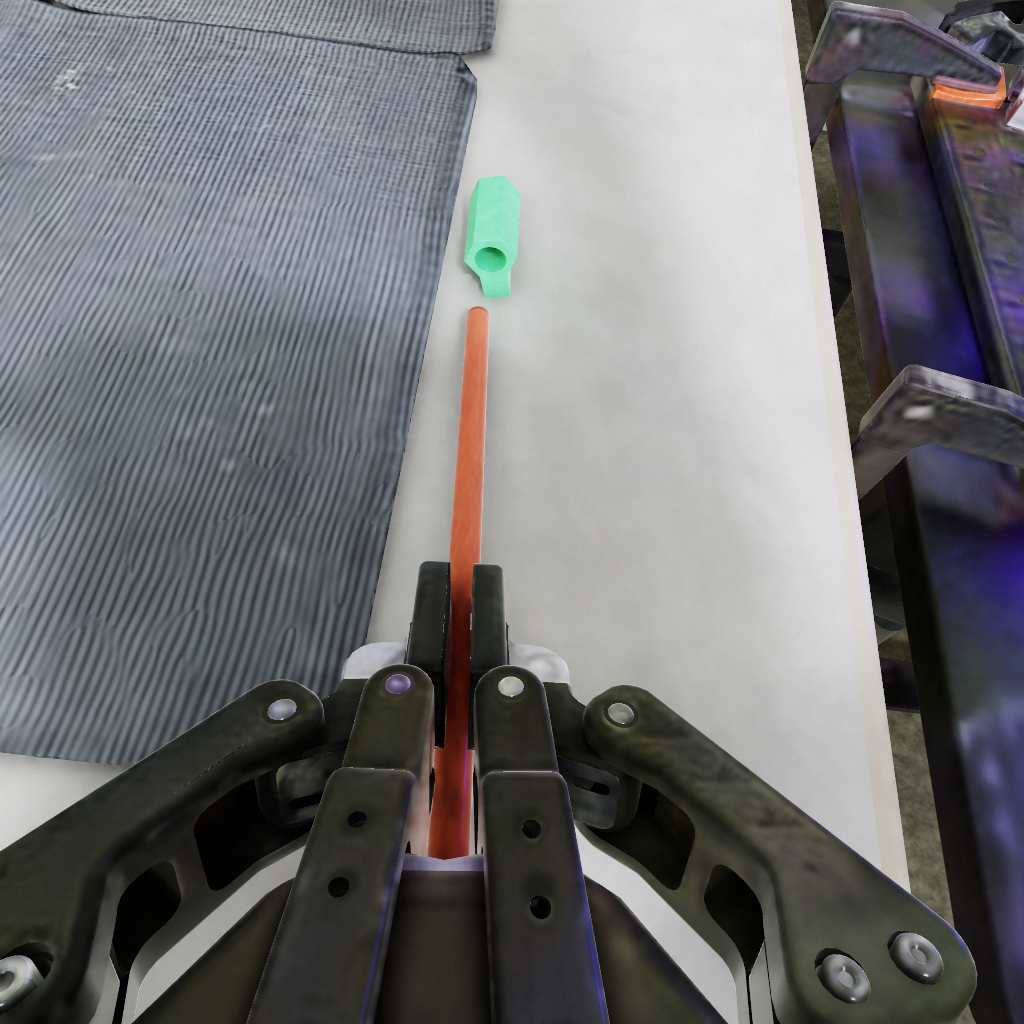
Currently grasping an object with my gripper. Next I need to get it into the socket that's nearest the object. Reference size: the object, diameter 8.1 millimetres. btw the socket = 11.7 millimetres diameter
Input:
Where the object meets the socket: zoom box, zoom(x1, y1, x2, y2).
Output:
zoom(360, 220, 550, 410)
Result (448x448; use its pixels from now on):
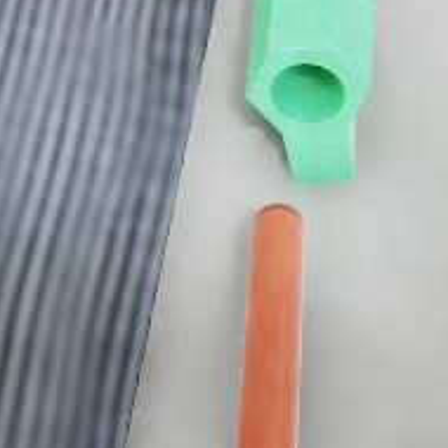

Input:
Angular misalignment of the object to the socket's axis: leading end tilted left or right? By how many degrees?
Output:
left, 1°

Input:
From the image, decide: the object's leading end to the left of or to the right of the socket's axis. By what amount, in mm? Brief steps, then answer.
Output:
Leading end at [279, 225], socket at [307, 93]
Gap along the axis ≈ 22.4 mm
Pushed straight in, it lands at [287, 118]
Its miss has a component of 17.8 px left
Scale that way ≈ 6.35 px/mm
Offset = 17.8 / 6.35 = 2.8 mm
So: left, 2.8 mm

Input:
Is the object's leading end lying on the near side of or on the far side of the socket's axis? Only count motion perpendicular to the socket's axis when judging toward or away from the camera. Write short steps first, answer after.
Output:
Leading end at [279, 225], socket at [307, 93]
Gap along the axis ≈ 22.4 mm
Pushed straight in, it lands at [287, 118]
Its miss has a component of 26.8 px to the far side
Scale that way ≈ 4.91 px/mm
Offset = 26.8 / 4.91 = 5.5 mm
So: far side

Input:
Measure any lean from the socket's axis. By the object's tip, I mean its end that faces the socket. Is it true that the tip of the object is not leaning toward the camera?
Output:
Yes

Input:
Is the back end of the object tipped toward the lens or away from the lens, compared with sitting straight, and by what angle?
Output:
Toward the lens, 14°

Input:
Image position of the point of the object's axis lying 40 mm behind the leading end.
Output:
[269, 391]

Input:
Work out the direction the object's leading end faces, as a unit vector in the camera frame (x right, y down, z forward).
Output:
[0.00, -0.76, 0.66]

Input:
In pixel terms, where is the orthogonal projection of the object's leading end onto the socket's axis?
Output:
[299, 201]
